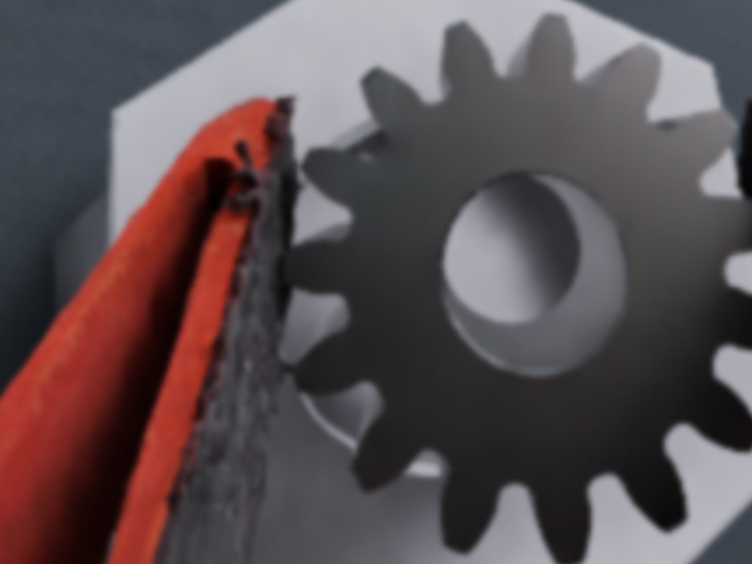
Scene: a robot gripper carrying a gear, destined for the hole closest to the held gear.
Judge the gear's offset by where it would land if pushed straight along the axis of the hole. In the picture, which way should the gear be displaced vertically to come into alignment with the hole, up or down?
Down
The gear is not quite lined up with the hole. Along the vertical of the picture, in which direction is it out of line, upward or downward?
Upward
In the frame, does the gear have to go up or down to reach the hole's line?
It has to go down in the frame.
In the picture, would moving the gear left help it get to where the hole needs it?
Yes
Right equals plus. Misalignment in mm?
4.0 mm
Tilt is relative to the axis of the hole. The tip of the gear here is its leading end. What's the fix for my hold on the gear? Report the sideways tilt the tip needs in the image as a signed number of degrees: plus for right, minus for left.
-6°
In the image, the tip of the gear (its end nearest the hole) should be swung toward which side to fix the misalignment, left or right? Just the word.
left
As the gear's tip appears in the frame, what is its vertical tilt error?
Tip tilted up
